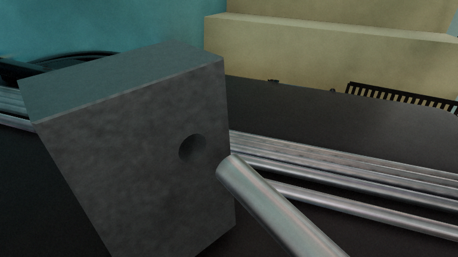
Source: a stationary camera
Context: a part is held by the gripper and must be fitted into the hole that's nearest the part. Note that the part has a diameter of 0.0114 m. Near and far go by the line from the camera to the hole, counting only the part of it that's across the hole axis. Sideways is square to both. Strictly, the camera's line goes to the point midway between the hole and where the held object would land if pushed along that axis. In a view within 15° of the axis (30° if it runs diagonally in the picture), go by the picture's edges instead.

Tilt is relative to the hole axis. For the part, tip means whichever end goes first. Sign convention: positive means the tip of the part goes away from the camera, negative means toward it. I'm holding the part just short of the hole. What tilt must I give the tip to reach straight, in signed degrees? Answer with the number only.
6

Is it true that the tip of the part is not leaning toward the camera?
No

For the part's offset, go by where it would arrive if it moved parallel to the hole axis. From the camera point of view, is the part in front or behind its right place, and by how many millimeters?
Behind, 2.6 mm

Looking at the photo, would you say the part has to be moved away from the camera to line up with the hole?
No

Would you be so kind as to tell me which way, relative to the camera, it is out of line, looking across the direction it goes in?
Away from the camera

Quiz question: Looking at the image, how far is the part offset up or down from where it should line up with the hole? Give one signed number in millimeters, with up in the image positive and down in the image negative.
+3.1 mm

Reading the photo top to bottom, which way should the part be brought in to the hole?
Toward the bottom

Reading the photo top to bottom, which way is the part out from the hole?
Toward the top

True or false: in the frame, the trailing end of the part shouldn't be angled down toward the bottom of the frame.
True
